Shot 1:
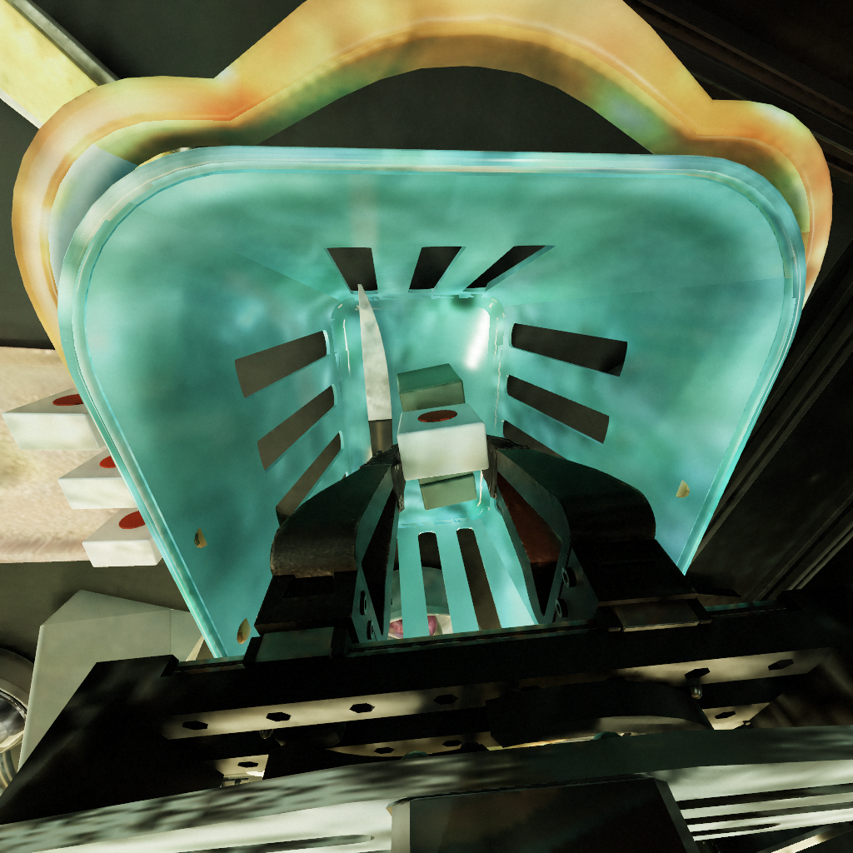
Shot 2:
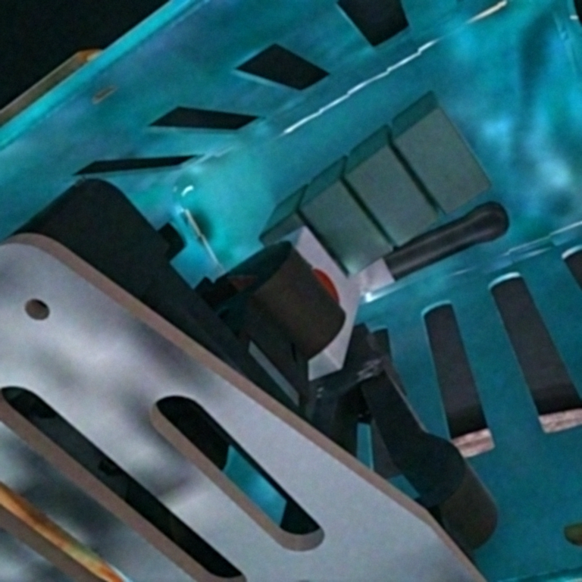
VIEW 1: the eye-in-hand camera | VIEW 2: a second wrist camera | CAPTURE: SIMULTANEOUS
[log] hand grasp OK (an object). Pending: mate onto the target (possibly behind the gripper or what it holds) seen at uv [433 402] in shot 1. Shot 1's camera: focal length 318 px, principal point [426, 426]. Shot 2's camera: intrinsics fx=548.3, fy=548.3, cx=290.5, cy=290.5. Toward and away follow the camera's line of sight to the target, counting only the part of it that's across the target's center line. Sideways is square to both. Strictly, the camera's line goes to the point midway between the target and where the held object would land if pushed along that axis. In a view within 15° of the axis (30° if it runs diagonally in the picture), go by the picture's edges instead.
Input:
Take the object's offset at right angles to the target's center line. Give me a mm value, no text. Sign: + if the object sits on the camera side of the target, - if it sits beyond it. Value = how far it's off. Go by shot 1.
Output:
-6.0
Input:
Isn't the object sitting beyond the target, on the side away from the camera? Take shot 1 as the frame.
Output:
Yes
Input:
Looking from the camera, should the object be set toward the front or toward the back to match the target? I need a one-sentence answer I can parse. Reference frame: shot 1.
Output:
It should be set toward the front.
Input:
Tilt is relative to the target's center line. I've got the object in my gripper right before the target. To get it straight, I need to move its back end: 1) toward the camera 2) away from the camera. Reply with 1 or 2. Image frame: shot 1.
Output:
2
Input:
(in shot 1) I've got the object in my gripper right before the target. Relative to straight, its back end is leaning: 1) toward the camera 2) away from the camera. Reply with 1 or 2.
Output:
1
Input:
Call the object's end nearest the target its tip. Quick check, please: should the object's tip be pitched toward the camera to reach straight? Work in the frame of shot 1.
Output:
Yes
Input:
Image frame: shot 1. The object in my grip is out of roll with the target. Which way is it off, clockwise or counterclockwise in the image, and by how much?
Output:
Clockwise, by 3°.
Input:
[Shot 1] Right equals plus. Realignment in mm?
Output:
2.8 mm
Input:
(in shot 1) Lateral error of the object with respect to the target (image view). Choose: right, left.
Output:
Left
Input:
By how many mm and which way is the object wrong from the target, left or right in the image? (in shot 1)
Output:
2.8 mm left
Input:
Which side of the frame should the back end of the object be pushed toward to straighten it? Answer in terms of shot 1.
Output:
Right
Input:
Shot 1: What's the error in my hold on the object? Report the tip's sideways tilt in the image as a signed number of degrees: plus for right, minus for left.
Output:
2°
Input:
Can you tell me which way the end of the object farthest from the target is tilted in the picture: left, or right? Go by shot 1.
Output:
Left
